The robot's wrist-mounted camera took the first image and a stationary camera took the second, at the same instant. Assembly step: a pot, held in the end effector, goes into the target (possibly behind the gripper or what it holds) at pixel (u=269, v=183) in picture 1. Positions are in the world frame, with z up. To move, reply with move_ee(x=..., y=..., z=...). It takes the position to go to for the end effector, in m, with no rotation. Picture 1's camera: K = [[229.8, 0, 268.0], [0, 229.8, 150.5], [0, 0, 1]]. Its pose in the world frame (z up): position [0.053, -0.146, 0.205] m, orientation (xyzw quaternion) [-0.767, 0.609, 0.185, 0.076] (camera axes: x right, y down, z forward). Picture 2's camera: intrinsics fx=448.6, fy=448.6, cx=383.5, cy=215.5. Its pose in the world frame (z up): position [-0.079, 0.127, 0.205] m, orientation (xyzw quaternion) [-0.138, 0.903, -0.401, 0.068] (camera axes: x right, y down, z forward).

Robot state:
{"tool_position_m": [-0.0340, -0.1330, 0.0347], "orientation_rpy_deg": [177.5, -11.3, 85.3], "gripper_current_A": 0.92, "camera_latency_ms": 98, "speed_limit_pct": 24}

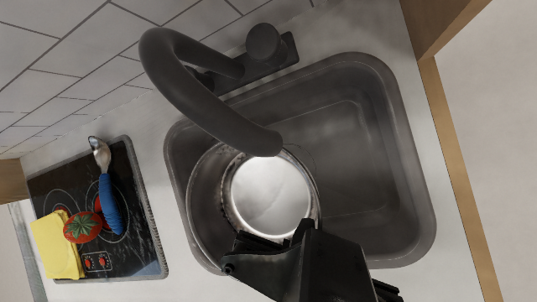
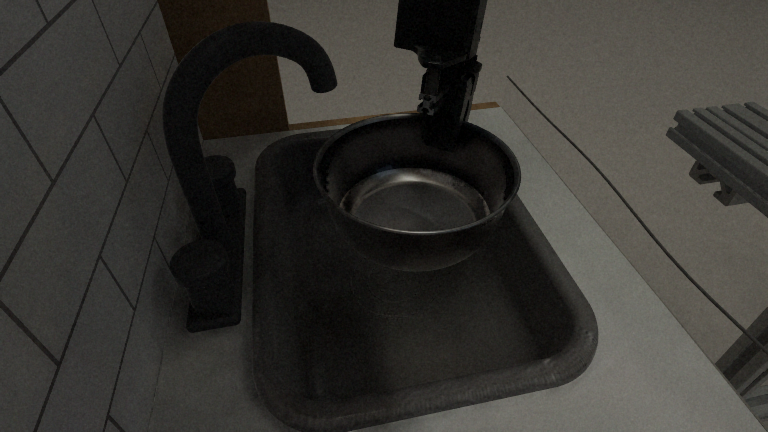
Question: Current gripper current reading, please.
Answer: 0.92 A
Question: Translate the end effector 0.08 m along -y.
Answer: move_ee(x=-0.0340, y=-0.2130, z=0.0347)
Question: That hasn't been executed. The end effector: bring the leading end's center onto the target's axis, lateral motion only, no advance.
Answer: move_ee(x=-0.0214, y=-0.1315, z=0.0347)
